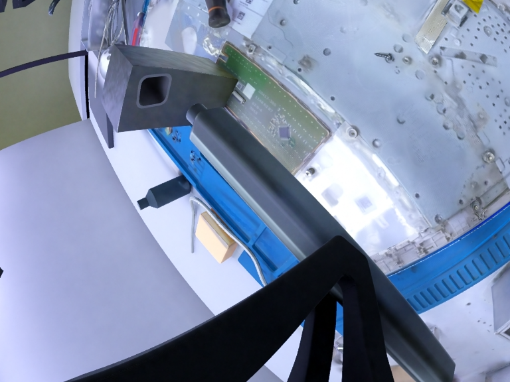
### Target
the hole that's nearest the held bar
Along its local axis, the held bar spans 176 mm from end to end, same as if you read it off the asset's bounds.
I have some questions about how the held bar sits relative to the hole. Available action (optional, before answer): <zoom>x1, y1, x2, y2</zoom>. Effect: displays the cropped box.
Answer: <zoom>80, 0, 290, 210</zoom>
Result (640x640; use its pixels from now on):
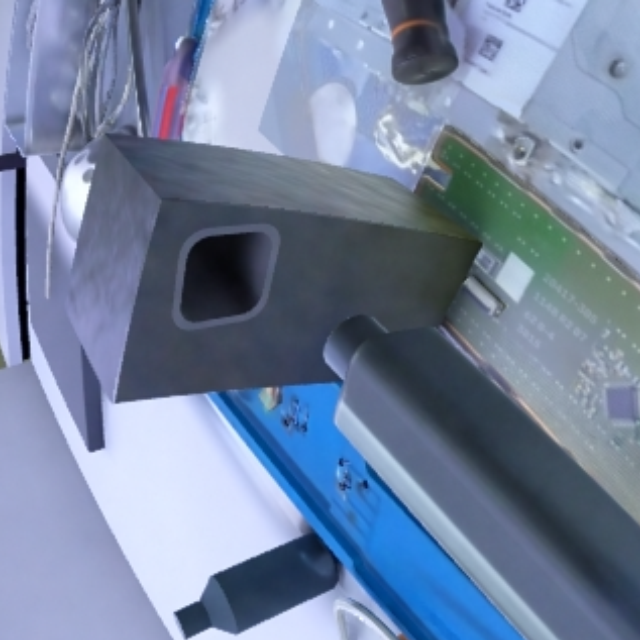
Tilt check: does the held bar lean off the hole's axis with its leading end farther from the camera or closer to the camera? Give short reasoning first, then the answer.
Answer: If it were straight, the held bar would be seen about 49° from end-on
It's seen about 51° from end-on
Its rear end leans 51 - 49 = 2° farther from the camera, so its leading end points closer to the camera
Answer: Closer
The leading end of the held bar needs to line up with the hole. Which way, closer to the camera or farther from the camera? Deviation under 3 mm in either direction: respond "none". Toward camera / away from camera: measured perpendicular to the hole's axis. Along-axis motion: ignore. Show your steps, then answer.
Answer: Leading end at (350, 340), hole at (226, 277)
Gap along the axis ≈ 39.7 mm
Pushed straight in, it lands at (242, 231)
Its miss has a component of 22.6 px closer to the camera
Scale that way ≈ 3.98 px/mm
Offset = 22.6 / 3.98 = 5.7 mm
Answer: Farther
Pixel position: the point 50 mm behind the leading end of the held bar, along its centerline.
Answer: (579, 578)
